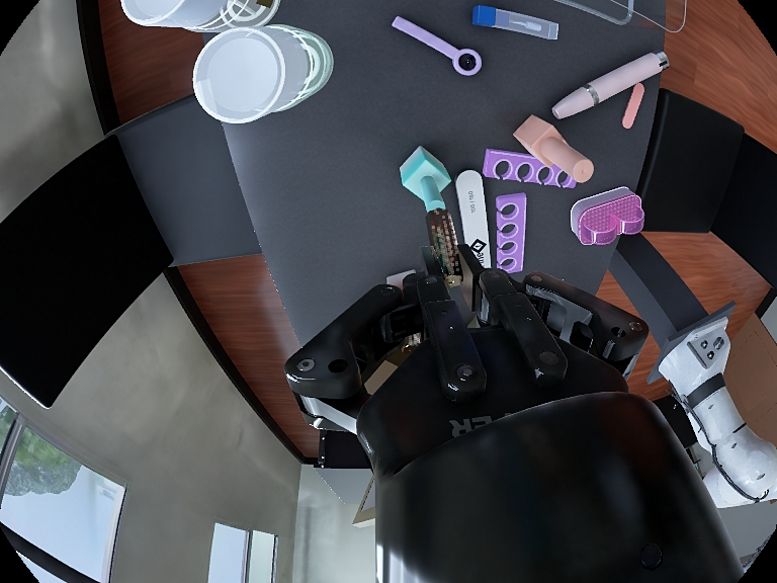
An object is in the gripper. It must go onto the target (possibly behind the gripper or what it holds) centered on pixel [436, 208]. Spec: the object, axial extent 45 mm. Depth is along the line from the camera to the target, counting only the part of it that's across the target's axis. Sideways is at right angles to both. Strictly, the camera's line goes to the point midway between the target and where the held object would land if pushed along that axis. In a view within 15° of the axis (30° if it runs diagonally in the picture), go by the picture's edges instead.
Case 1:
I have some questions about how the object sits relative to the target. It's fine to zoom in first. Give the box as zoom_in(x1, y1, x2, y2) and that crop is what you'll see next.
zoom_in(380, 180, 490, 290)
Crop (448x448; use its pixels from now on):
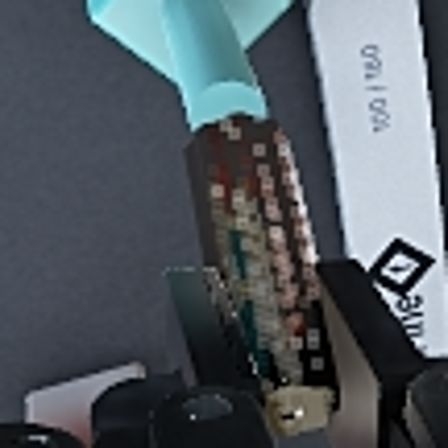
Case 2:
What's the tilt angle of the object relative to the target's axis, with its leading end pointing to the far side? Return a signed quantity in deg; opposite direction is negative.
-18.7
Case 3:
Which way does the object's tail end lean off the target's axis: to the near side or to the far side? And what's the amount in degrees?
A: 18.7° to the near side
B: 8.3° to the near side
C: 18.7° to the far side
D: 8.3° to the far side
C
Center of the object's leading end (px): (236, 147)
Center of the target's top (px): (228, 115)
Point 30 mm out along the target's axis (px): (262, 220)
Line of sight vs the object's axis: 49.5°
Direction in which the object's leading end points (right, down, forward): [-0.07, -0.88, 0.47]
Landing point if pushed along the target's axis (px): (226, 115)
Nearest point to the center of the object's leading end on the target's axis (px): (239, 147)
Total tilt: 19.2°
